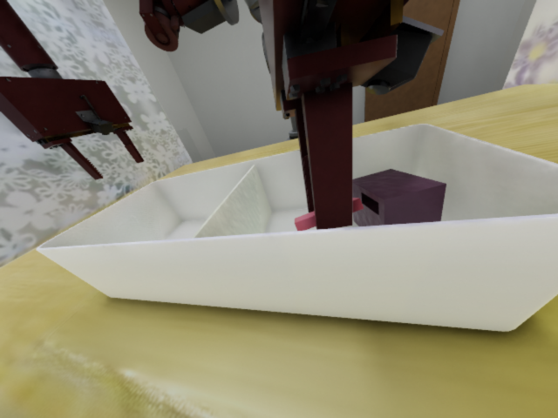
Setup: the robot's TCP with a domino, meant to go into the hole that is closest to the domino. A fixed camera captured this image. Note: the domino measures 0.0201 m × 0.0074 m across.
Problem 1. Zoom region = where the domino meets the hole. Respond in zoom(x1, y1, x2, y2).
zoom(260, 130, 420, 290)
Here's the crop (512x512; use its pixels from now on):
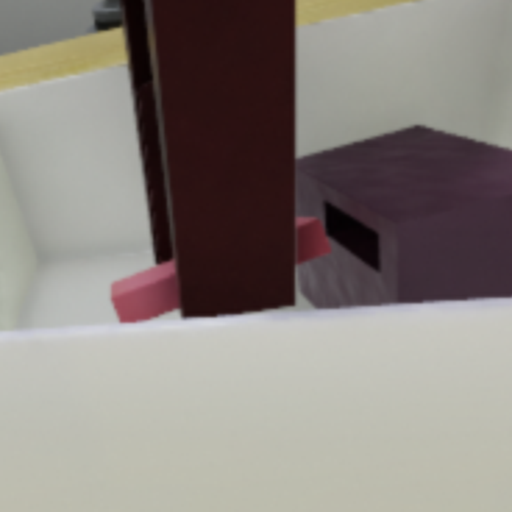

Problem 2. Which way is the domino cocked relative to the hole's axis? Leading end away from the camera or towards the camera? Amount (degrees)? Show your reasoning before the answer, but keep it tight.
If it were straight, the domino would be seen about 69° from end-on
It's seen about 73° from end-on
Its back end leans 73 - 69 = 4° away from the camera, so its leading end points towards the camera
So: Towards, 4 deg

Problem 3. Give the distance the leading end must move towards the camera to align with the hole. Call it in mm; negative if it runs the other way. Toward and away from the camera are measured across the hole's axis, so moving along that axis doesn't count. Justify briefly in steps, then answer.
Leading end at (307, 232), hole at (349, 234)
Gap along the axis ≈ 8.9 mm
Pushed straight in, it lands at (348, 221)
Its miss has a component of 2.4 px towards the camera
Scale that way ≈ 2.14 px/mm
Offset = 2.4 / 2.14 = 1.1 mm
So: -1.1

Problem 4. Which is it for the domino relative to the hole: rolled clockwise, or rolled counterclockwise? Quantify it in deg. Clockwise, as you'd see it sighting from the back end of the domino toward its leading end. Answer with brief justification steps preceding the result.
Across its leading end, its midline runs from (302, 216) to (313, 247)
Matched to the hole, that would run from (304, 217) to (311, 246)
So it's rolled about 20° counterclockwise
So: Counterclockwise, 20 deg

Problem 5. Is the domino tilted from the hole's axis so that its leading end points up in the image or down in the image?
Up

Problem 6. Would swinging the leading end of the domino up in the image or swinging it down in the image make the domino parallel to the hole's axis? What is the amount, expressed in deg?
Down, 6 deg

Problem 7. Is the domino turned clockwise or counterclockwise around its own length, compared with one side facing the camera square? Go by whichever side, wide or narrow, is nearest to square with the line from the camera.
Clockwise

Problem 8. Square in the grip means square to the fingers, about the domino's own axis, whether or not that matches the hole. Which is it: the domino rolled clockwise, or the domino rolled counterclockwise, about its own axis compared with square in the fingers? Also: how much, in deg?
Counterclockwise, 16 deg

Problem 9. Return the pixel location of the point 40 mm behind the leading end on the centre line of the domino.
(137, 296)

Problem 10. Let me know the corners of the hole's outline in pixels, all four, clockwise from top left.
(323, 199), (379, 233), (380, 274), (326, 234)

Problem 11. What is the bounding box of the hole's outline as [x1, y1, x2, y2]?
[323, 199, 380, 274]

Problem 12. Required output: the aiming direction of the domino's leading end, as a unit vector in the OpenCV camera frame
[0.92, -0.37, -0.12]

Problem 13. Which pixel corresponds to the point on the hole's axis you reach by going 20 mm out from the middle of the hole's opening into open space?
(260, 257)

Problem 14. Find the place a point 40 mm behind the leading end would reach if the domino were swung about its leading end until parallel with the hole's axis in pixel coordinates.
(131, 278)
